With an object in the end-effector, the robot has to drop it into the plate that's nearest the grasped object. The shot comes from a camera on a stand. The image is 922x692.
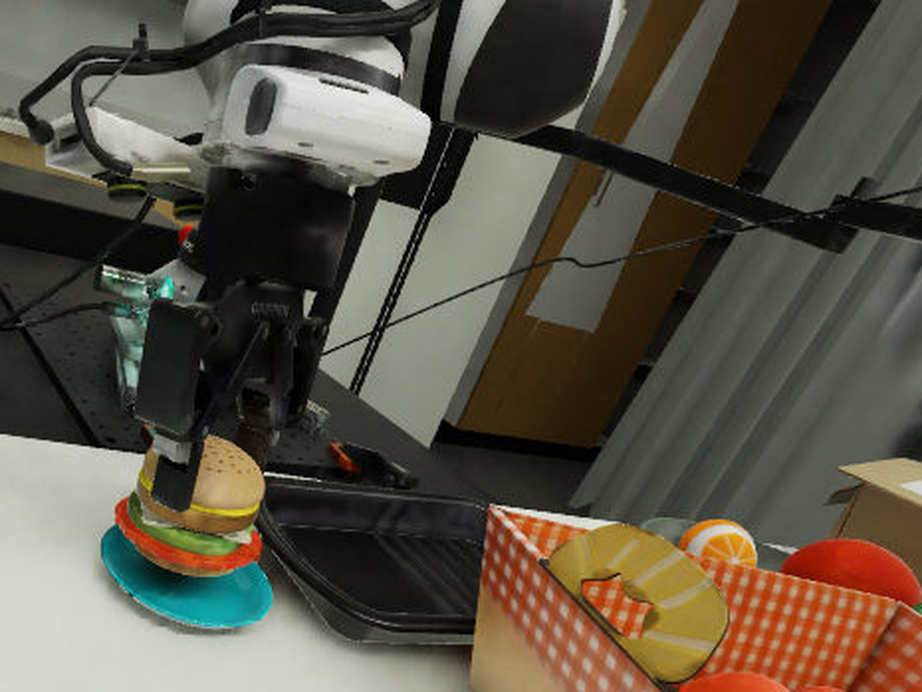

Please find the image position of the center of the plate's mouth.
(187, 566)
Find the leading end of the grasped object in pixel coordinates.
(183, 548)
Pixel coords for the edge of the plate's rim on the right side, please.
(268, 598)
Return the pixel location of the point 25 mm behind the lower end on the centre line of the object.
(194, 508)
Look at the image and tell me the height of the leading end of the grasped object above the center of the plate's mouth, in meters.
0.008
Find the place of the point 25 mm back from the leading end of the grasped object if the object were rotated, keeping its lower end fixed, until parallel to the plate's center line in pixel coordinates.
(196, 510)
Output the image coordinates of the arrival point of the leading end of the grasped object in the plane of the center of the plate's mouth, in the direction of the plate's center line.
(179, 560)
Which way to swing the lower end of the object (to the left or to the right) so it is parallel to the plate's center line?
left
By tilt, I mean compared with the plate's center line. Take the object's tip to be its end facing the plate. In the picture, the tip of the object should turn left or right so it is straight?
left
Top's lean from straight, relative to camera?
2.8° away from the camera.
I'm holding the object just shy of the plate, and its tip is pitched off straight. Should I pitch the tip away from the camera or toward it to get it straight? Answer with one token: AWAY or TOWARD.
AWAY
